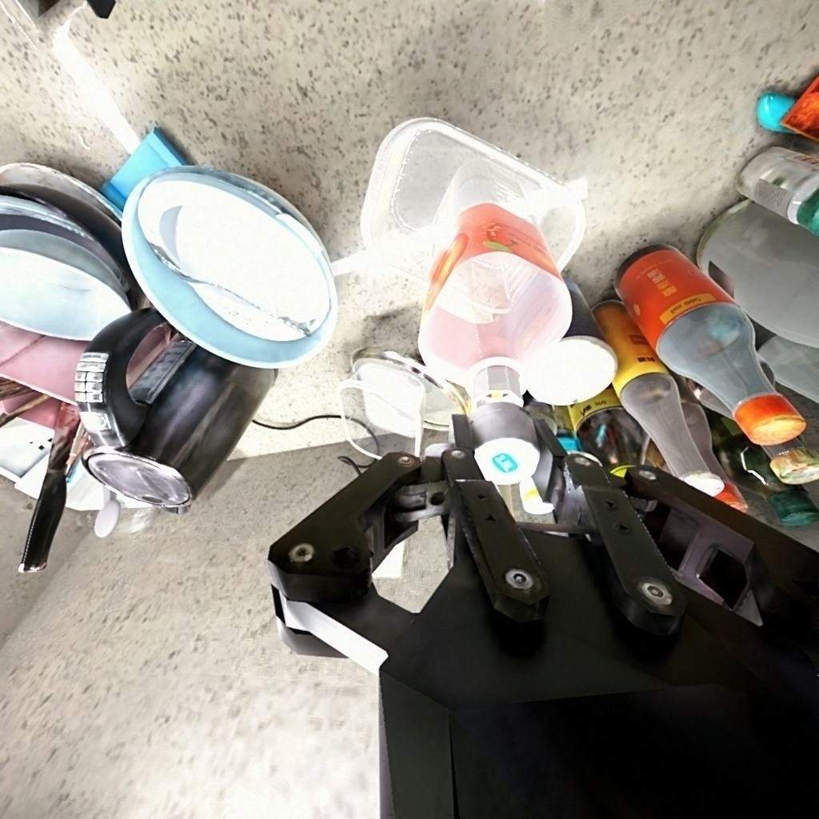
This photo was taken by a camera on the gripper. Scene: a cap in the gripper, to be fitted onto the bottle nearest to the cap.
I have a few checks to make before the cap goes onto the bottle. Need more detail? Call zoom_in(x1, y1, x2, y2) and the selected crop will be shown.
zoom_in(430, 370, 550, 490)
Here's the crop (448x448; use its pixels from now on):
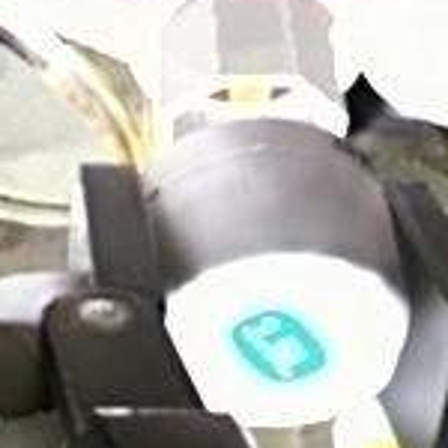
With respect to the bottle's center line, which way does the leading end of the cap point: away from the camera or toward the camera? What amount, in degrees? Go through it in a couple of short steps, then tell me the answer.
Leading end at [254, 212]
20 mm back along its center line: [276, 332]
If it were straight, that would be at [268, 343]
The difference has a component of 9.1 px toward the camera
At about 5.22 px/mm, that's 9.1 / 5.22 = 1.7 mm
Its rear end leans asin(1.7 / 20) = 5° that way, so its leading end points away from the camera
=> 5° away
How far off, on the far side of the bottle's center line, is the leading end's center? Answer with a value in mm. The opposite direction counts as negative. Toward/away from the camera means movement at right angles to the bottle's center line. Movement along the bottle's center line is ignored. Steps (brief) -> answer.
Leading end at [254, 212], bottle at [248, 142]
Gap along the axis ≈ 14.0 mm
Pushed straight on, it lands at [246, 133]
Its miss has a component of 9.6 px toward the camera
Scale that way ≈ 5.27 px/mm
Offset = 9.6 / 5.27 = 1.8 mm
=> -1.8
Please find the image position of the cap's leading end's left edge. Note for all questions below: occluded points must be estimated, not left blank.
[127, 227]
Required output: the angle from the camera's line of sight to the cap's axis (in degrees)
44
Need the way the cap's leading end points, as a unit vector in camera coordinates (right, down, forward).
[0.07, -0.65, 0.76]
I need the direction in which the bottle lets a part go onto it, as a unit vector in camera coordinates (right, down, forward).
[0.10, -0.71, 0.69]
